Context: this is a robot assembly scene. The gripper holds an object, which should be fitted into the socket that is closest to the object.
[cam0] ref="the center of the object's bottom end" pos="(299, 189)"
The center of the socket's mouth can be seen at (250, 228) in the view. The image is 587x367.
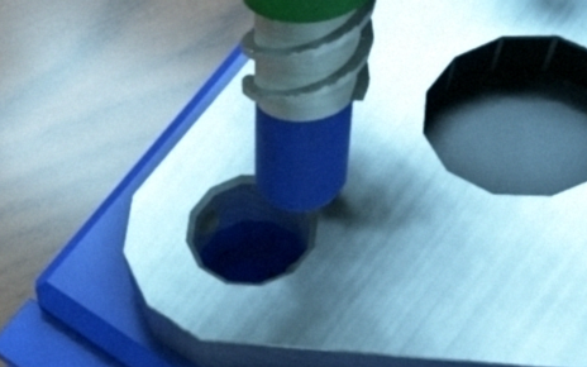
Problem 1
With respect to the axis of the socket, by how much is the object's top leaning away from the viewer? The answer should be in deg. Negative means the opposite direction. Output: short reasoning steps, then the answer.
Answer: Bottom at (299, 189)
30 mm back along its center line: (306, 40)
If it were straight, that would be at (304, 84)
The difference has a component of 51.2 px away from the viewer
At about 5.28 px/mm, that's 51.2 / 5.28 = 9.7 mm
Its top leans asin(9.7 / 30) = 19° that way, so its bottom points toward the viewer
Answer: 19

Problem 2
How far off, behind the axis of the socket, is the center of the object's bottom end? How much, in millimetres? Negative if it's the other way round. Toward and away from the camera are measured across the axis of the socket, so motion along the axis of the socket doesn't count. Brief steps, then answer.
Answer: Bottom at (299, 189), socket at (250, 228)
Gap along the axis ≈ 4.1 mm
Pushed straight in, it lands at (299, 201)
Its miss has a component of 25.6 px away from the viewer
Scale that way ≈ 4.75 px/mm
Offset = 25.6 / 4.75 = 5.4 mm
Answer: 5.4

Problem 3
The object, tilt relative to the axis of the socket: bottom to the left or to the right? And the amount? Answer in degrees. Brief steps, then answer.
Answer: Bottom at (299, 189)
30 mm back along its center line: (306, 40)
If it were straight, that would be at (304, 84)
The difference has a component of 2.0 px to the right
At about 6.72 px/mm, that's 2.0 / 6.72 = 0.3 mm
Its top leans asin(0.3 / 30) = 1° that way, so its bottom points to the left
Answer: Left, 1 degree
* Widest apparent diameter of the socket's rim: 126 px
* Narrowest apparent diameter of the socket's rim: 105 px
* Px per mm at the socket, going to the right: 5.6
